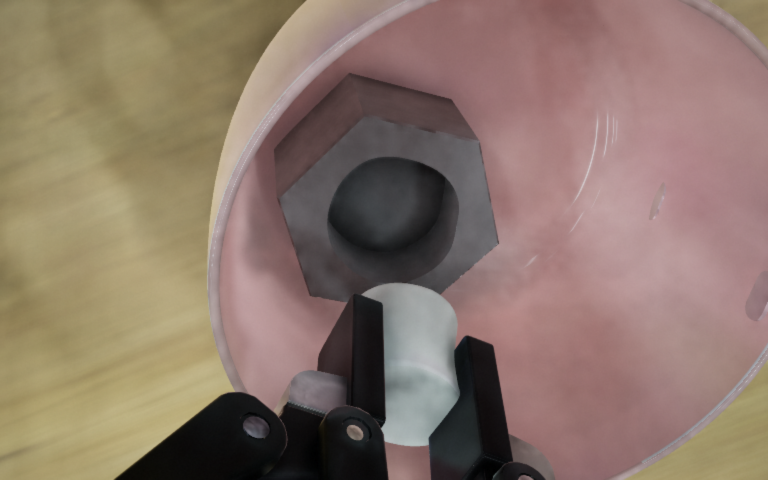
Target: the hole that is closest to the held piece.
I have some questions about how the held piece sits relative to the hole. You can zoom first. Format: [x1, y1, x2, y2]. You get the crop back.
[190, 50, 610, 470]
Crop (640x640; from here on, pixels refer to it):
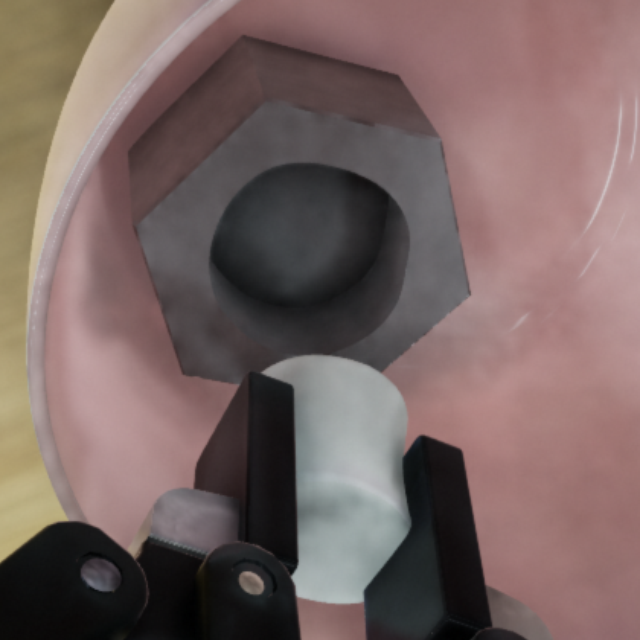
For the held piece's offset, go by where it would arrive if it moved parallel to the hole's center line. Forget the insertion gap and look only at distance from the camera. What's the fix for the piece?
Move it toward the camera.
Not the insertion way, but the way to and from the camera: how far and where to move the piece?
20.1 mm closer to the camera
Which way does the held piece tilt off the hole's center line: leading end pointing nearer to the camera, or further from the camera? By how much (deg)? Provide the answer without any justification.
nearer, 8°
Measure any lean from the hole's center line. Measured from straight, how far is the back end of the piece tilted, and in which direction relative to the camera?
8°, away from the camera
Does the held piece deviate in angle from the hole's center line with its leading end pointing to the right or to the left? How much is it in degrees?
right, 12°
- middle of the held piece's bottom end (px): (319, 413)
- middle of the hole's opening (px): (308, 262)
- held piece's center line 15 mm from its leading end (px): (318, 480)
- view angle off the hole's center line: 28°
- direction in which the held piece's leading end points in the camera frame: [0.03, -0.62, 0.78]
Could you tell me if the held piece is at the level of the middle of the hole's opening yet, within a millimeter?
no
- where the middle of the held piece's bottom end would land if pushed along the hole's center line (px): (307, 369)
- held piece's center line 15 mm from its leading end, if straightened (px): (334, 467)
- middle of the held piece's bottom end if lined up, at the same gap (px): (321, 301)
